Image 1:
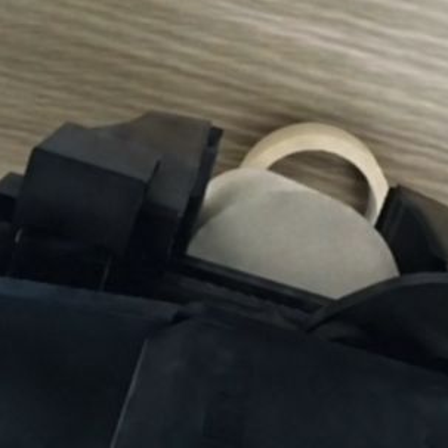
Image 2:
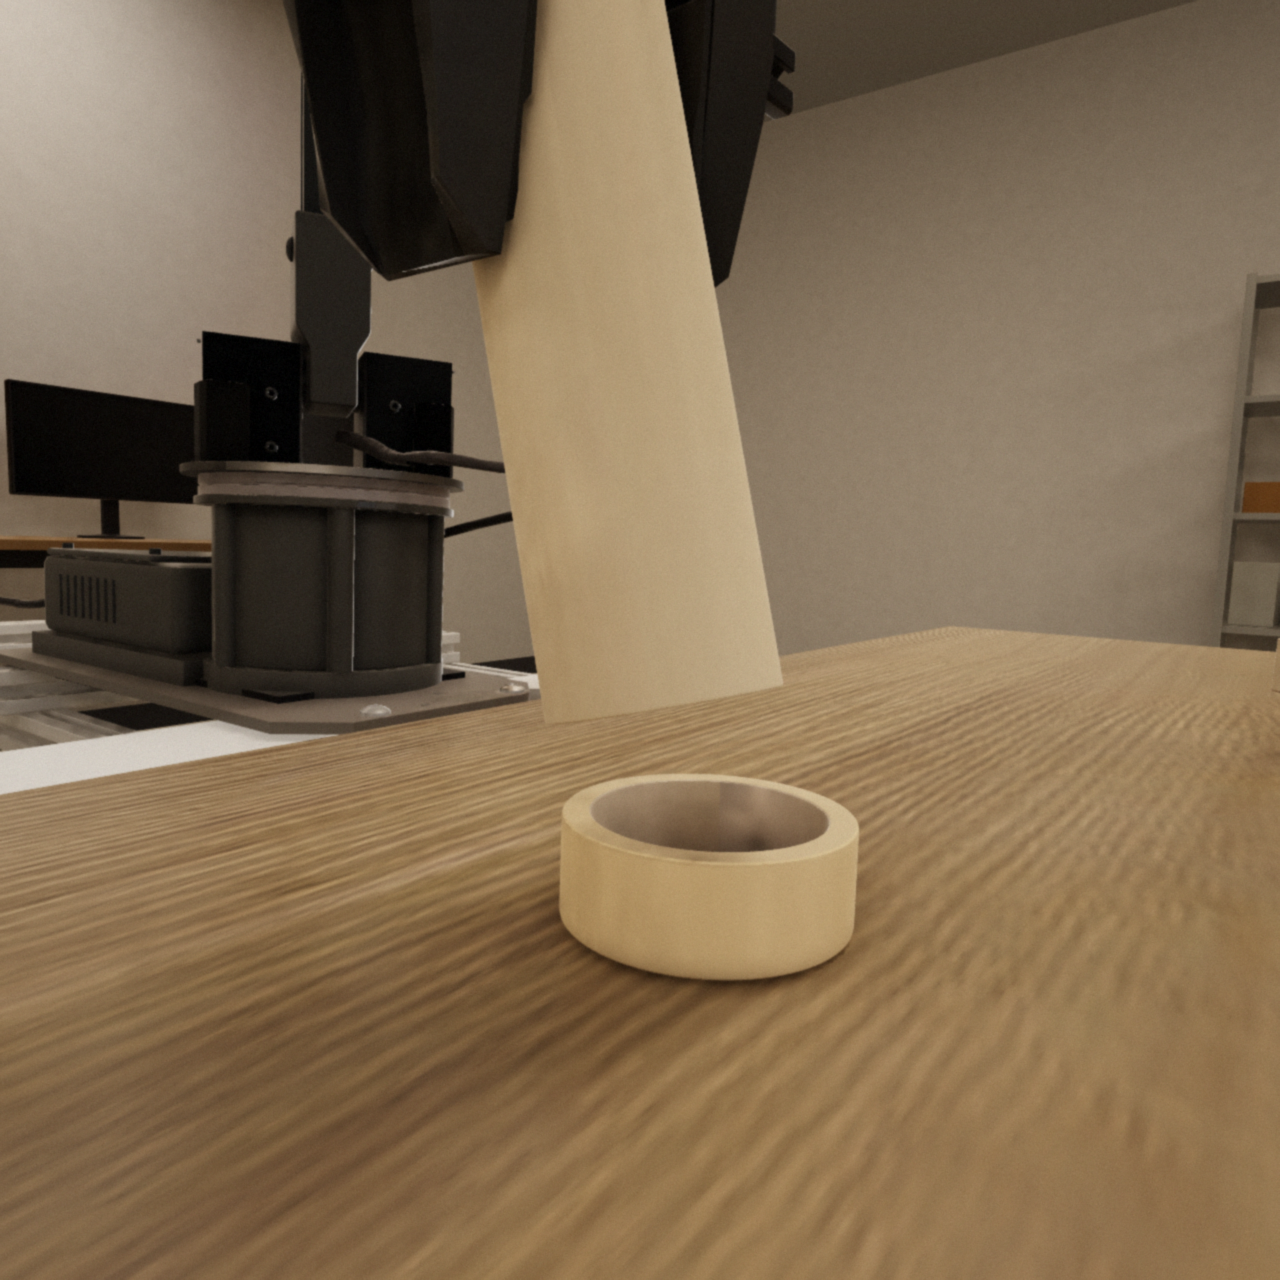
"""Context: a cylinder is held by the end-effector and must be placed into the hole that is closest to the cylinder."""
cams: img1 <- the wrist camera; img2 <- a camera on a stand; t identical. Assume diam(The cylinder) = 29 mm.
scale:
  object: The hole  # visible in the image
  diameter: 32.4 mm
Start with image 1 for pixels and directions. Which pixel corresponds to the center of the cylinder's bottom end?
[249, 229]

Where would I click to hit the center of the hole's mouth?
[312, 212]

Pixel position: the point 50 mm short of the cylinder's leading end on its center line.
[264, 260]

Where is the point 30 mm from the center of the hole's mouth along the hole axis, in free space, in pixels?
[320, 255]

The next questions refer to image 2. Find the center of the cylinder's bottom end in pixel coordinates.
[664, 705]

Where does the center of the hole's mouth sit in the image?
[708, 810]

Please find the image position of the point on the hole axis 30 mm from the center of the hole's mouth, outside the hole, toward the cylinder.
[717, 595]

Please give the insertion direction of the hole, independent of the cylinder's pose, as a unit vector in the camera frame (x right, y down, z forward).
[-0.03, 0.99, 0.11]

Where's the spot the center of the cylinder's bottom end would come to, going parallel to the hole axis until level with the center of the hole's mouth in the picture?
[659, 843]

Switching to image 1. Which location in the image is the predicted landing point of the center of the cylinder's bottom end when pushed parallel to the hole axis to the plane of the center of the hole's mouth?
[250, 206]

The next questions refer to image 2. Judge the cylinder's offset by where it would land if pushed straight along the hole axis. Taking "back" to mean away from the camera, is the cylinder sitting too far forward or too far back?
too far forward

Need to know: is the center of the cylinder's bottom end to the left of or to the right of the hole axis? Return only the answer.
Left

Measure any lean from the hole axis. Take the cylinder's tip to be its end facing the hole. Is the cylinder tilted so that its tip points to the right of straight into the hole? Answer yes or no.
yes

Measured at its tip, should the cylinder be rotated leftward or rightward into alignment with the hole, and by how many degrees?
Leftward, 12°

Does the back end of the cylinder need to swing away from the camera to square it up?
No
